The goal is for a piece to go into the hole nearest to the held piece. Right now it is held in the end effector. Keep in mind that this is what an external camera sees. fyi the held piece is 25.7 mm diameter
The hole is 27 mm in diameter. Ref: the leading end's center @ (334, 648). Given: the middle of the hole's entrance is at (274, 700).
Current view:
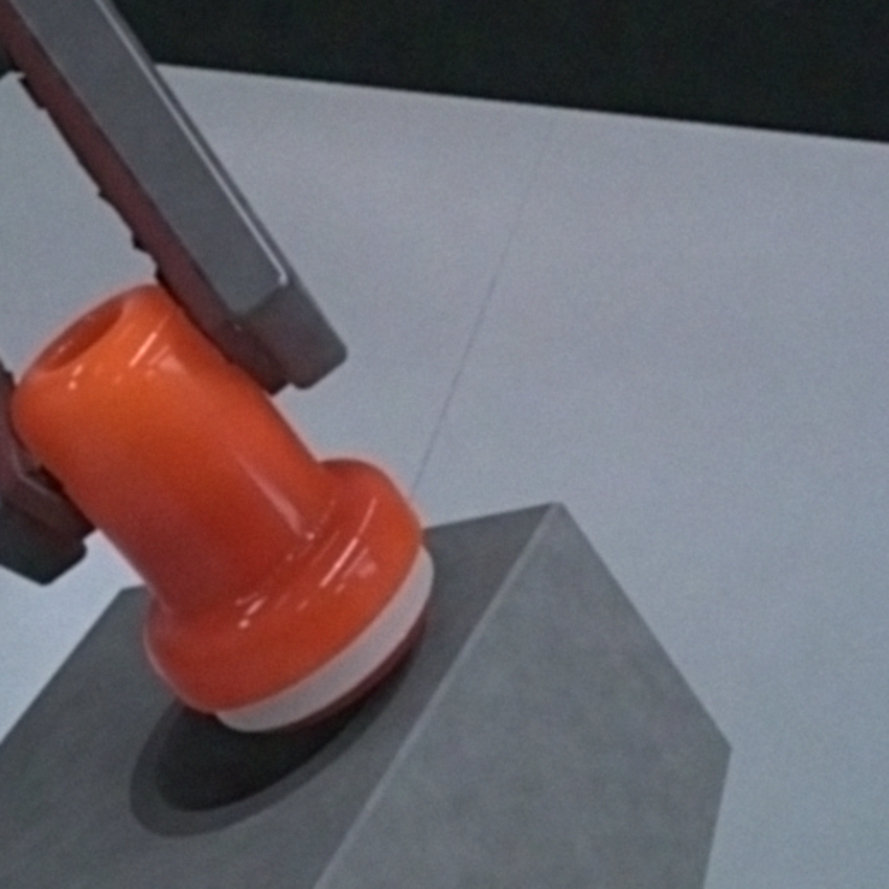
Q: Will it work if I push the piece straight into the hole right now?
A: Not yet. Move the piece 7.1 mm left and 5.9 mm away from the camera. Then guide it straight in.
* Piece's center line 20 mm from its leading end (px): (197, 479)
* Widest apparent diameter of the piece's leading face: 251 px
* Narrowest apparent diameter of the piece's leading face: 109 px
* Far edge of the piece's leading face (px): (300, 610)
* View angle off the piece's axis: 64°
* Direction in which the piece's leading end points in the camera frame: [0.57, 0.71, 0.41]
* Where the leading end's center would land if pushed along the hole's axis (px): (353, 672)
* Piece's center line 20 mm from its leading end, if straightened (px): (199, 478)
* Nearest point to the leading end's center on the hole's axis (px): (255, 677)
